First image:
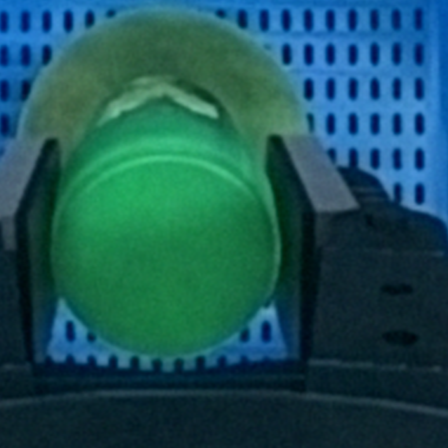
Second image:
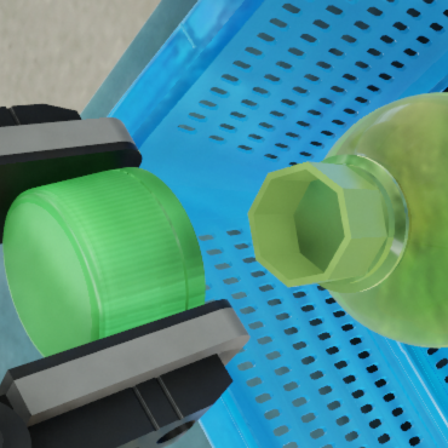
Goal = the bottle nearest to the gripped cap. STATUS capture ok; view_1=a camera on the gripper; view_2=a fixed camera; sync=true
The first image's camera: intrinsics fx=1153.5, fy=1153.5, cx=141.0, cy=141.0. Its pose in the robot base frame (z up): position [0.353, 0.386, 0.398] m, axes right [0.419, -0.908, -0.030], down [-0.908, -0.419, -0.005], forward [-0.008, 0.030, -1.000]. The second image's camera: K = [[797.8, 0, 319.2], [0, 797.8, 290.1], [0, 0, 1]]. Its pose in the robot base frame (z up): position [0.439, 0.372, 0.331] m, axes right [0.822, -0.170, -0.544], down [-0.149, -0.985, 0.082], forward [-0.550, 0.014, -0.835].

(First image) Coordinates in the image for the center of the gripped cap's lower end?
[163, 210]

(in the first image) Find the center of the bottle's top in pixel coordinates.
[160, 157]

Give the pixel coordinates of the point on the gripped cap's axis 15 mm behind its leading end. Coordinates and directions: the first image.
[165, 248]

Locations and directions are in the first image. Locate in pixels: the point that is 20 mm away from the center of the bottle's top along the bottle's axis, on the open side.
[158, 158]

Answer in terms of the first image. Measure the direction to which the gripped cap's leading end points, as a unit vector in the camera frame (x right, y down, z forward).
[0.00, -0.27, 0.96]

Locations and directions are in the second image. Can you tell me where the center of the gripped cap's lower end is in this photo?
[148, 259]

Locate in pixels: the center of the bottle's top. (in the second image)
[297, 225]

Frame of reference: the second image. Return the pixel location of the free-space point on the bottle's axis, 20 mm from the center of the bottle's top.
[233, 227]

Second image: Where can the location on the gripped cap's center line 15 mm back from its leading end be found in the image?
[66, 281]

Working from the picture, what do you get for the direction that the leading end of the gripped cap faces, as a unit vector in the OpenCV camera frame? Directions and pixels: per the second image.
[0.69, -0.25, 0.68]

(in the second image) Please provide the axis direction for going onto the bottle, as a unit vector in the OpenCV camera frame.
[0.54, -0.08, 0.83]

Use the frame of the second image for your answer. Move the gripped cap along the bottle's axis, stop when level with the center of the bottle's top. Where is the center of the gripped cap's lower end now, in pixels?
[276, 250]

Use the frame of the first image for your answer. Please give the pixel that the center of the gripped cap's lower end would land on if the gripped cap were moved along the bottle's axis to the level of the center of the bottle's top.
[165, 199]

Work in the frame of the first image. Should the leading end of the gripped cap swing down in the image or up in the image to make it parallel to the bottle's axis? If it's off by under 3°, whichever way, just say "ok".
Down

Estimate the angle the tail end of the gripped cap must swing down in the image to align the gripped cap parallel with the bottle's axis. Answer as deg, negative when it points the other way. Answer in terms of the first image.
-16

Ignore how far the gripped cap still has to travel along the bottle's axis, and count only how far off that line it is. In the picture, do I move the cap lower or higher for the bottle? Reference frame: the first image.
Move it higher in the picture.

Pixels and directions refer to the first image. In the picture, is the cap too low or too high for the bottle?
It's too low in the picture.

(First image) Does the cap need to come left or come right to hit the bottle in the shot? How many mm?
Left, 1.0 mm

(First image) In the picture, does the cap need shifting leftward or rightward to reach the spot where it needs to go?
It needs shifting leftward.
